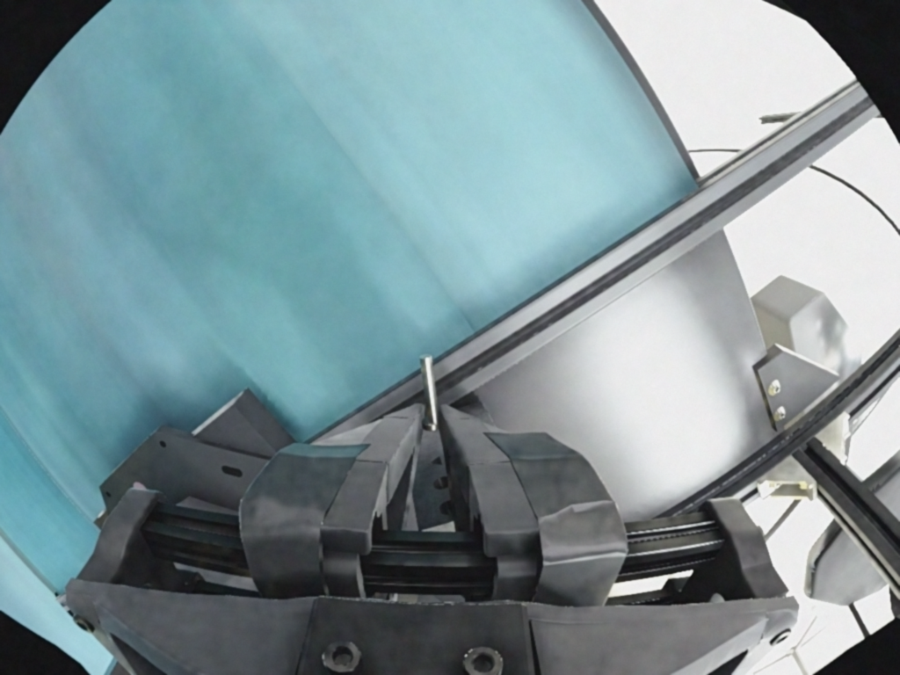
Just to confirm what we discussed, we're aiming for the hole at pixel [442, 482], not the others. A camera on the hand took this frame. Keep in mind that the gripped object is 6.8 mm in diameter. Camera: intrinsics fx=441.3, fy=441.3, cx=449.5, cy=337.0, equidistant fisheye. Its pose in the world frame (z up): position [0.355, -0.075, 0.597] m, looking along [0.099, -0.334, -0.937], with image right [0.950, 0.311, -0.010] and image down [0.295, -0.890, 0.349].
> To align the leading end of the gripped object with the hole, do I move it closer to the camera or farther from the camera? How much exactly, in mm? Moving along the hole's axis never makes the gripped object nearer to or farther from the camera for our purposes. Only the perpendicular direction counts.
closer, 6.1 mm
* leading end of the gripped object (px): (431, 426)
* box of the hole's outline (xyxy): [432, 476, 451, 489]
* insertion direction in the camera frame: [0.24, 0.91, 0.34]
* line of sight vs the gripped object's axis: 59°
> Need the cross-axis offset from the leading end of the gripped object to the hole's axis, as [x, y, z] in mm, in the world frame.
[-1.1, -0.7, 6.5]
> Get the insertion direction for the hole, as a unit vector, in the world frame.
[0.53, -0.85, 0.00]
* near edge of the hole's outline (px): (444, 488)
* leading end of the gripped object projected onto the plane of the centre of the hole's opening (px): (446, 471)
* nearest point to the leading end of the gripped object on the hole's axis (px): (427, 437)
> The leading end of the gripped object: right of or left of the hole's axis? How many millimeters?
right, 2.7 mm
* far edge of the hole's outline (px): (440, 477)
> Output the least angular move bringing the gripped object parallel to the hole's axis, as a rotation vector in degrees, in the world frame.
[1, 0, 8]
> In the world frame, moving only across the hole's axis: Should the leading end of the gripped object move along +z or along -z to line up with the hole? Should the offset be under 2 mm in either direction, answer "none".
+z
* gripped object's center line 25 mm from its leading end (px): (422, 364)
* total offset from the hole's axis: 6.7 mm
